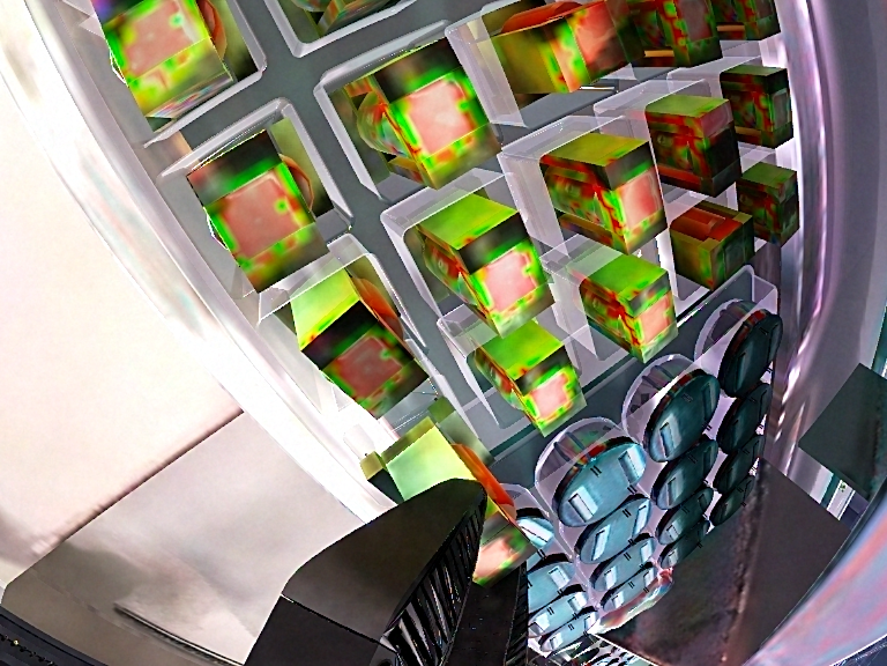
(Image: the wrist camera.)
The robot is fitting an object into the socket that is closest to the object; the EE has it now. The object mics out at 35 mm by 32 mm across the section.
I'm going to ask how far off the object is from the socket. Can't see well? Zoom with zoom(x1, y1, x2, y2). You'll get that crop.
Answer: zoom(300, 370, 570, 640)
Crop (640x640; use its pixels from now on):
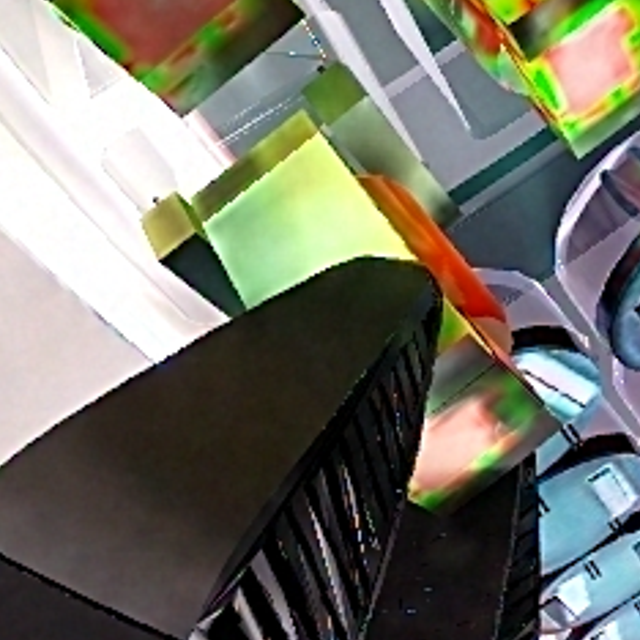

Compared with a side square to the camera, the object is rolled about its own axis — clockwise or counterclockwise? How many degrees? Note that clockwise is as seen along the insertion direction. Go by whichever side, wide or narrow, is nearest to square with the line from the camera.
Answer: counterclockwise, 8°

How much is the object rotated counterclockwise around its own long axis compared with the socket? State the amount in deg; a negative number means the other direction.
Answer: +6

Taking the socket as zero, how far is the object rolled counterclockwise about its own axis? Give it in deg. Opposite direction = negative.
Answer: +6

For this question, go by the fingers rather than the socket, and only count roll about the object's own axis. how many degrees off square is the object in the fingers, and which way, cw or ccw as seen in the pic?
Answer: 5° ccw

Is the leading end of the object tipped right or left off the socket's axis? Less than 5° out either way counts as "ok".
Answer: ok

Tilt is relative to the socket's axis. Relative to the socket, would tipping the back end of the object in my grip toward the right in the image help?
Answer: No

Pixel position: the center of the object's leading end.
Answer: (282, 180)

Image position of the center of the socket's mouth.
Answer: (275, 166)

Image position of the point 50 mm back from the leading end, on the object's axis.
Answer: (446, 424)

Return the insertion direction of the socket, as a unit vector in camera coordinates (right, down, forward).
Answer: [-0.37, -0.42, 0.83]

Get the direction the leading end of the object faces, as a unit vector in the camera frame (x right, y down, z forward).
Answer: [-0.42, -0.40, 0.82]

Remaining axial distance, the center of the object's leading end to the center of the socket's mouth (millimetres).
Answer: 3.4 mm

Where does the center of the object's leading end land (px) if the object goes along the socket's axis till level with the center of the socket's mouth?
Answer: (275, 166)

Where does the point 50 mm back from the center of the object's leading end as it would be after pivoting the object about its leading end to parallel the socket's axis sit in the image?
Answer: (424, 435)
